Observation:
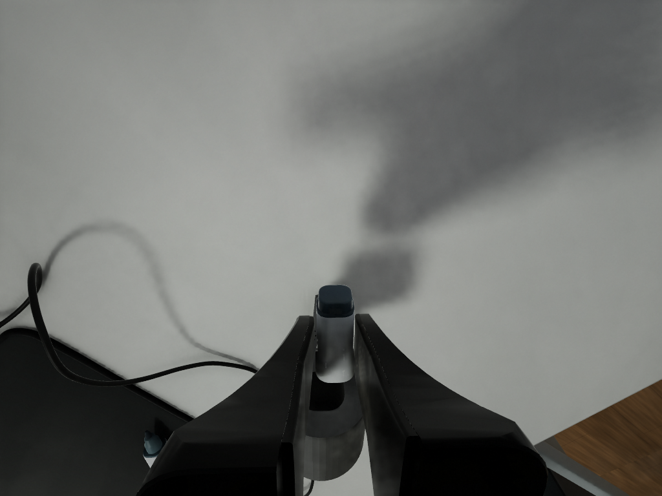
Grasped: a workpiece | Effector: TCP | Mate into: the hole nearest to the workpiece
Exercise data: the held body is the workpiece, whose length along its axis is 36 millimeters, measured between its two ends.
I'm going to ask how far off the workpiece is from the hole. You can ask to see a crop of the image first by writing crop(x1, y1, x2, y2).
crop(250, 280, 420, 450)
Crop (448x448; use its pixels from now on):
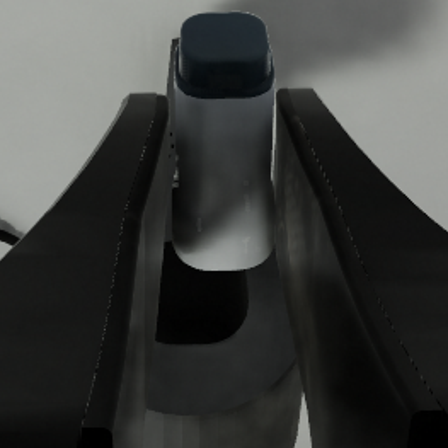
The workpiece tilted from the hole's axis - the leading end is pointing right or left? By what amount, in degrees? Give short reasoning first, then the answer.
Leading end at (222, 227)
30 mm back along its center line: (224, 70)
If it were straight, that would be at (228, 75)
The difference has a component of 4.2 px left
At about 7.39 px/mm, that's 4.2 / 7.39 = 0.6 mm
Its rear end leans asin(0.6 / 30) = 1° that way, so its leading end points right
Answer: Right, 1°
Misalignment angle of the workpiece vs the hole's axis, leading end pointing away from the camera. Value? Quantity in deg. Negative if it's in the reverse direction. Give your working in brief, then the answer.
Leading end at (222, 227)
30 mm back along its center line: (224, 70)
If it were straight, that would be at (228, 75)
The difference has a component of 5.4 px farther from the camera
At about 4.89 px/mm, that's 5.4 / 4.89 = 1.1 mm
Its rear end leans asin(1.1 / 30) = 2° that way, so its leading end points closer to the camera
Answer: -2
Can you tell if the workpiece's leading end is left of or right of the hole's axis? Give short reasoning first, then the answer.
Leading end at (222, 227), hole at (189, 289)
Gap along the axis ≈ 14.7 mm
Pushed straight in, it lands at (220, 289)
Its miss has a component of 30.8 px right
Scale that way ≈ 6.16 px/mm
Offset = 30.8 / 6.16 = 5.0 mm
Answer: Right
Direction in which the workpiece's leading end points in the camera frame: [0.00, 0.89, 0.45]
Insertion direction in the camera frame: [-0.02, 0.88, 0.48]
